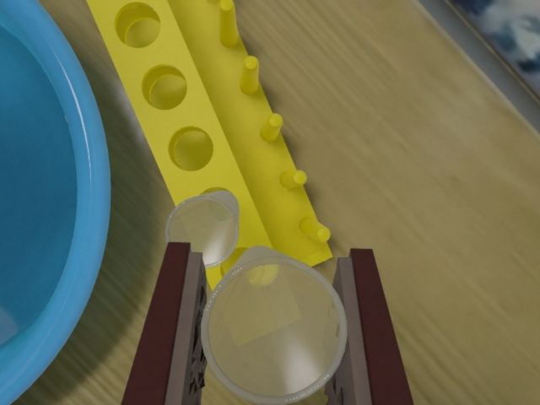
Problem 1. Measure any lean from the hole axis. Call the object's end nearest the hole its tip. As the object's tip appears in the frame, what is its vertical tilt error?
Tip tilted down

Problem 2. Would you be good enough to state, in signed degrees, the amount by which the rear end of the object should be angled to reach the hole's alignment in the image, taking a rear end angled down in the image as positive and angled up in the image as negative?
+5°

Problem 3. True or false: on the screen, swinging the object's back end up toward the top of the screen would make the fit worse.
True

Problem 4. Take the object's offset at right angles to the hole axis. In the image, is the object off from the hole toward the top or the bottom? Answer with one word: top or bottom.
top

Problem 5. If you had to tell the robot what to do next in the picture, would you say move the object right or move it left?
I'd say move it left.

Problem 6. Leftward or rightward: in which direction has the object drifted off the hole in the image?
Rightward

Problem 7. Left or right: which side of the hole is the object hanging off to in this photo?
right
